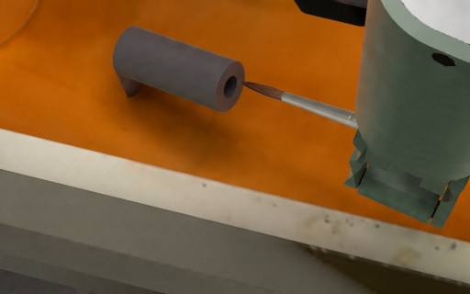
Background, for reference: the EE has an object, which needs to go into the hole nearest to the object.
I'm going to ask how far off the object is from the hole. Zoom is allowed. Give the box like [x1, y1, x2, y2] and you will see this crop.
[190, 20, 320, 150]
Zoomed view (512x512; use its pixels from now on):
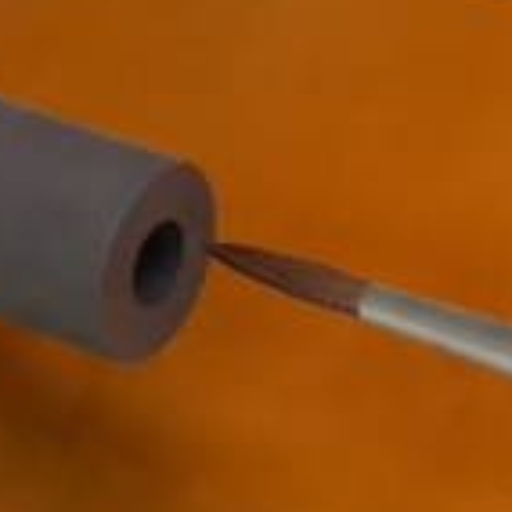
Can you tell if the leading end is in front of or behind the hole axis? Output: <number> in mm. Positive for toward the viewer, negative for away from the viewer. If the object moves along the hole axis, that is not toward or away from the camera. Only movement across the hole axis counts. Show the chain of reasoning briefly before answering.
Leading end at [203, 245], hole at [158, 264]
Gap along the axis ≈ 1.8 mm
Pushed straight in, it lands at [187, 239]
Its miss has a component of 19.6 px away from the viewer
Scale that way ≈ 4.97 px/mm
Offset = 19.6 / 4.97 = 3.9 mm
Answer: -3.9
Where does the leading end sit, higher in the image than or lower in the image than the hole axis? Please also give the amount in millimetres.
Higher, 3.2 mm
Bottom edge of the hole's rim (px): [142, 308]
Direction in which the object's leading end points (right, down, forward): [-0.85, -0.31, 0.44]
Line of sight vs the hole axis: 61 deg
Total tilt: 2 deg
